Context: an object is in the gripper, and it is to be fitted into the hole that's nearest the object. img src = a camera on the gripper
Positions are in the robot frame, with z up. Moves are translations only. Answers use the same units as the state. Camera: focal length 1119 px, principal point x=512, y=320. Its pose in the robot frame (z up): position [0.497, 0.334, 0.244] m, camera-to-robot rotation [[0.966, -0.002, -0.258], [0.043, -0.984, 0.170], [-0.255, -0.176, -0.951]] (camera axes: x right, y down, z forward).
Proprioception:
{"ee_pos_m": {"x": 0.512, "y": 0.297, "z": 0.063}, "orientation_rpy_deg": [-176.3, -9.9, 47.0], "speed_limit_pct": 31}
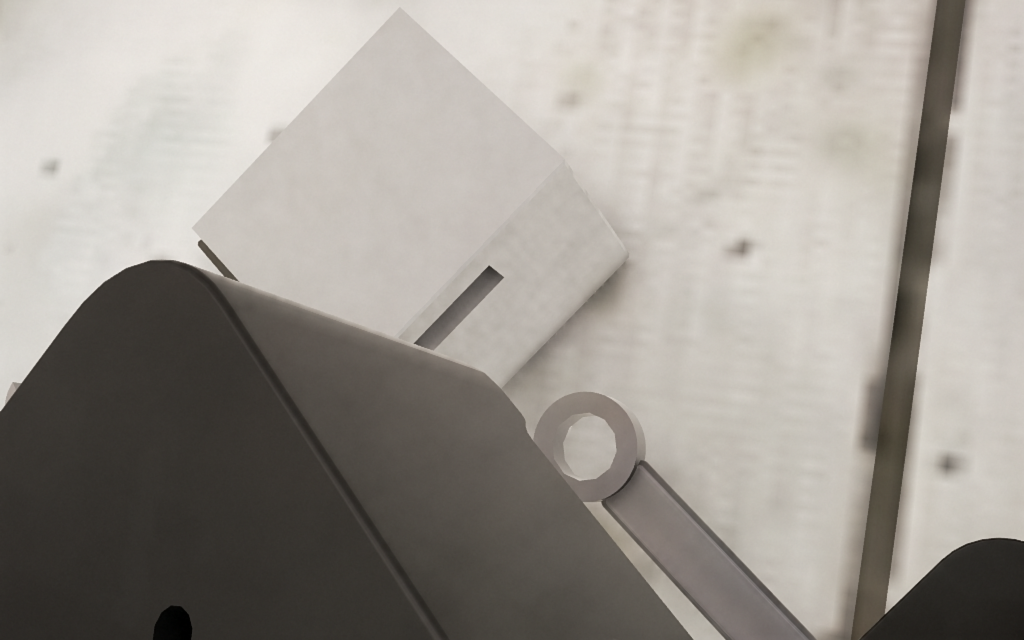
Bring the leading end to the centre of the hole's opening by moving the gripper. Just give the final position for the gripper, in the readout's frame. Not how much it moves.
{"x": 0.492, "y": 0.314, "z": 0.056}

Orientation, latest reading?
[-176.3, -9.9, 47.0]

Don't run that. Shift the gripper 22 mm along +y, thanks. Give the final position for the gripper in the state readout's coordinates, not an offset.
{"x": 0.512, "y": 0.319, "z": 0.063}
